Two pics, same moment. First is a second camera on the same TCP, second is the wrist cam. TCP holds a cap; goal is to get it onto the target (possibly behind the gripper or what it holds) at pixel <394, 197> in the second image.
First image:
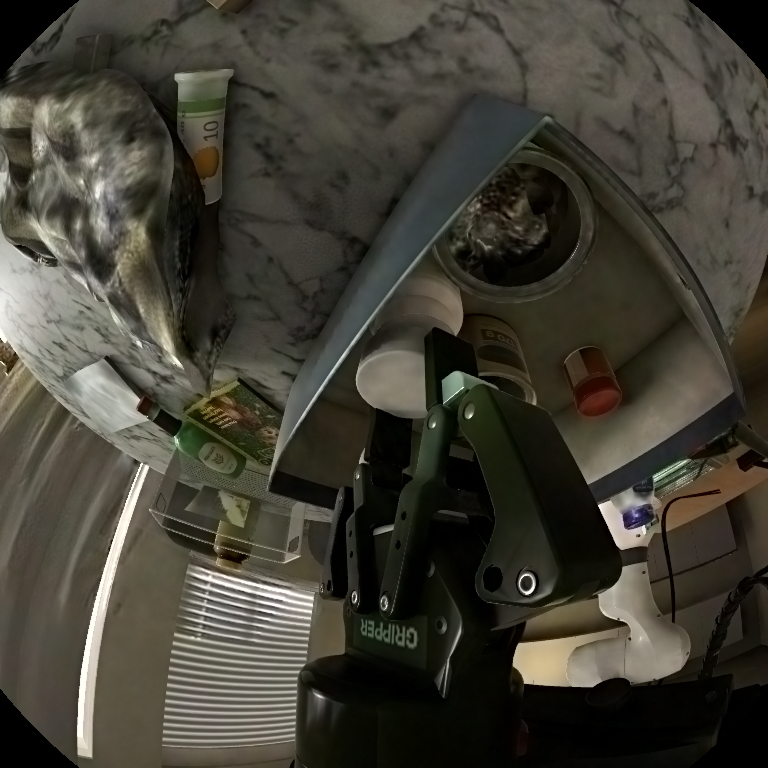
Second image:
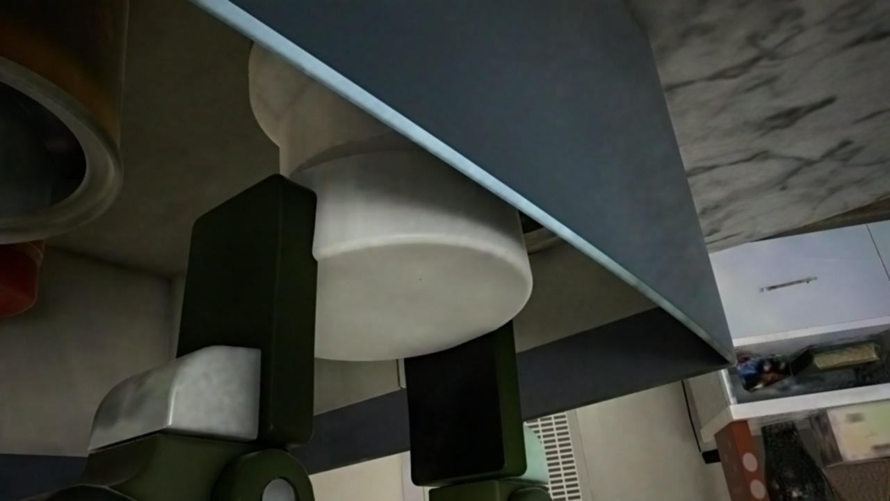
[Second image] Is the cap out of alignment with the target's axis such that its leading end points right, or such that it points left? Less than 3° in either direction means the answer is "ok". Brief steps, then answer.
Leading end at (385, 231)
10 mm back along its center line: (390, 281)
If it were straight, that would be at (390, 283)
The difference has a component of 1.1 px right
At about 5.89 px/mm, that's 1.1 / 5.89 = 0.2 mm
Its tail end leans asin(0.2 / 10) = 1° that way, so its leading end points left
So: ok

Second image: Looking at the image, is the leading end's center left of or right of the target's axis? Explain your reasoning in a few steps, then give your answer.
Leading end at (385, 231), target at (394, 197)
Gap along the axis ≈ 8.2 mm
Pushed straight on, it lands at (381, 190)
Its miss has a component of 11.5 px left
Scale that way ≈ 5.47 px/mm
Offset = 11.5 / 5.47 = 2.1 mm
So: Left

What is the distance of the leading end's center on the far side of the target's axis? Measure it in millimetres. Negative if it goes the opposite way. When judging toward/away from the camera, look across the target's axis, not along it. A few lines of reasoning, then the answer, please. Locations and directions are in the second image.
The second image: leading end at (385, 231), target at (394, 197)
The first image: leading end at (410, 363), target at (414, 347)
Let g be the gap along the axis, d the offset away from the second image's camera, and s the offset to the right in the second image
s ≈ -2.1 mm
In the second image it looks 5.8 mm out along the axis: 0.87 g + 0.49 d = 5.8
In the first image it looks -1.9 mm across the axis (right is positive): 0.94 d - 0.34 s = -1.9
Solving: g = 8.2 mm, d = -2.8 mm
So: -2.8

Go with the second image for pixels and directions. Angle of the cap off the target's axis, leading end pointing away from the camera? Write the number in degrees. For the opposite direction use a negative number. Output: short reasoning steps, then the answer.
If it were straight, the cap would be seen about 64° from end-on
It's seen about 59° from end-on
Its tail end leans 64 - 59 = 5° closer to the camera, so its leading end points farther from the camera
So: 5
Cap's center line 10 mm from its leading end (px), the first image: (408, 380)
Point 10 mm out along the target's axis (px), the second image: (398, 245)
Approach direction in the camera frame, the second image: [-0.11, -0.90, 0.41]
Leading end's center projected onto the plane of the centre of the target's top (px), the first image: (410, 351)

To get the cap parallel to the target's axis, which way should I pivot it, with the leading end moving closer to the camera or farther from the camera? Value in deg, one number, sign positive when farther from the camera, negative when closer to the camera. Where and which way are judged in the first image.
1
